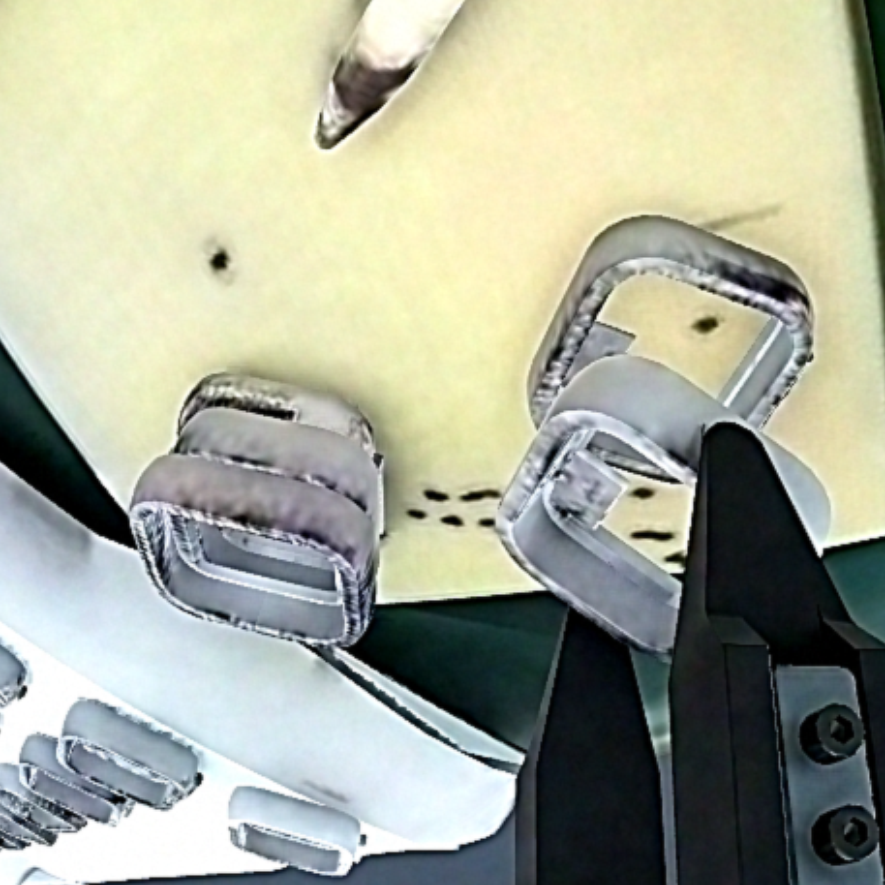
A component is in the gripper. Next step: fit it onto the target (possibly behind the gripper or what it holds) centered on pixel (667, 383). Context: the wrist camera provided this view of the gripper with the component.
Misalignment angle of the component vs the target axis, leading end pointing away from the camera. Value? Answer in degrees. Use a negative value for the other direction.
+3
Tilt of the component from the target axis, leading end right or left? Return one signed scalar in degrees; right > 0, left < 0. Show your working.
Leading end at (665,502)
10 mm back along its center line: (635,546)
If it were straight, that would be at (666,553)
The difference has a component of 31.2 px left
At about 6.88 px/mm, that's 31.2 / 6.88 = 4.5 mm
Its rear end leans asin(4.5 / 10) = 27° that way, so its leading end points right
=> +27
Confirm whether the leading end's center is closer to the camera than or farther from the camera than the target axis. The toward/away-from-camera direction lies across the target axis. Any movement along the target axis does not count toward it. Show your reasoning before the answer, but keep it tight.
Leading end at (665,502), target at (667,383)
Gap along the axis ≈ 25.6 mm
Pushed straight on, it lands at (662,391)
Its miss has a component of 8.3 px farther from the camera
Scale that way ≈ 4.26 px/mm
Offset = 8.3 / 4.26 = 1.9 mm
=> farther
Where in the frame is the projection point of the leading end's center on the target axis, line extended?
(671,493)
